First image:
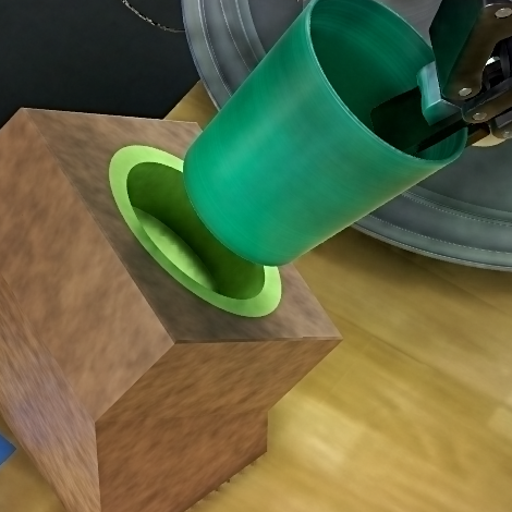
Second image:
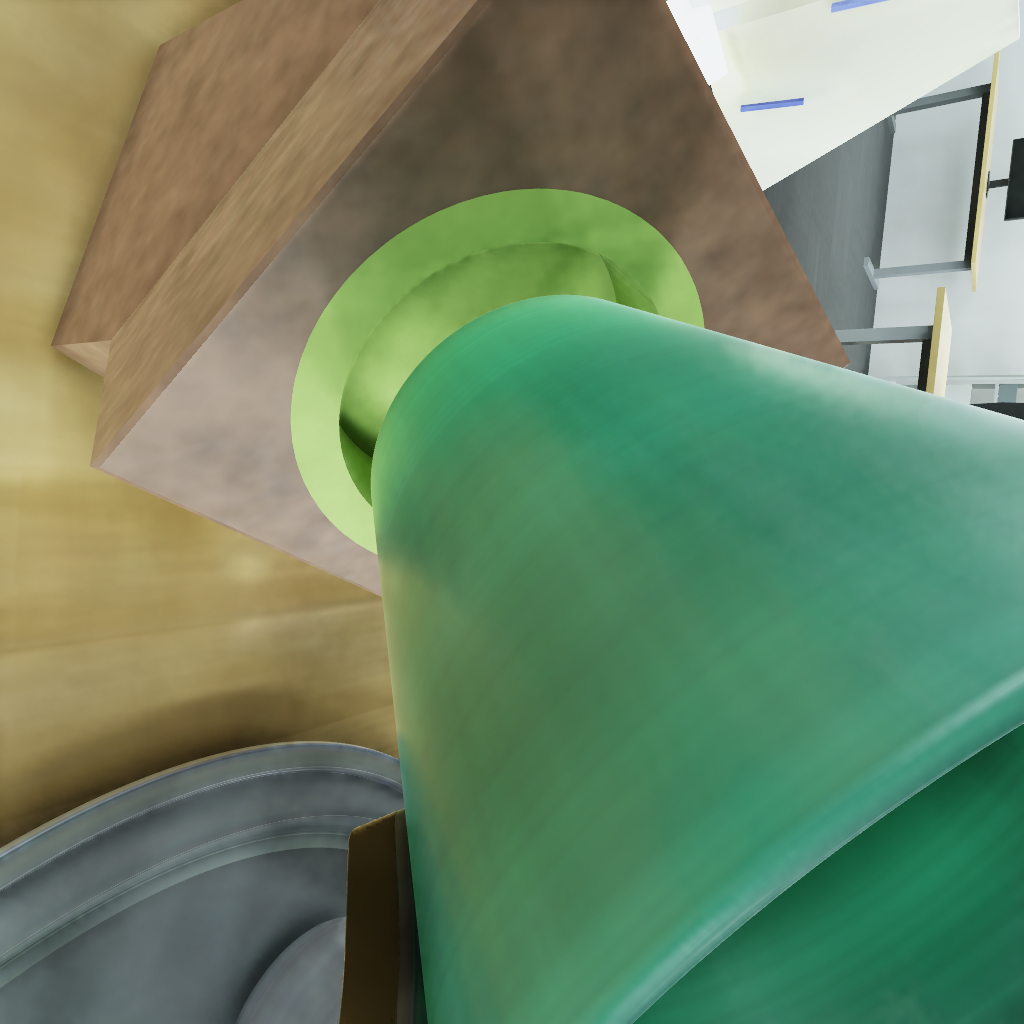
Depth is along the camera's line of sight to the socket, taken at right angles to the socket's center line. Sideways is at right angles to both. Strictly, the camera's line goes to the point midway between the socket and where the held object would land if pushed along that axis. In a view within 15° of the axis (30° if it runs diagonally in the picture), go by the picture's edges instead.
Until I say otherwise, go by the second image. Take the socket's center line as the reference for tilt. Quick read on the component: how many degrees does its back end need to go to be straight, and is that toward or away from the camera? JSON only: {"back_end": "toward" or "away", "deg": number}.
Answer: {"back_end": "away", "deg": 8}
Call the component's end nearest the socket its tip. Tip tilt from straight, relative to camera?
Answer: 8° away from the camera.
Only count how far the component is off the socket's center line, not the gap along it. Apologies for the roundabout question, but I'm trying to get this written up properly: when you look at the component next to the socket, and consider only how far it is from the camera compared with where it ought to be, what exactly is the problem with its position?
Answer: It's too close to the camera
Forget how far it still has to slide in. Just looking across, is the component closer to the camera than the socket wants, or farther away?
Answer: closer
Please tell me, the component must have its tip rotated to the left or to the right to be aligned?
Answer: To the right.
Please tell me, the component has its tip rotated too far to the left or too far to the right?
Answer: Too far to the left.
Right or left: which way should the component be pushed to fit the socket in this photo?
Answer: It should be pushed to the right.
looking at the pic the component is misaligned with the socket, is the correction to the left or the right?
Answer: to the right
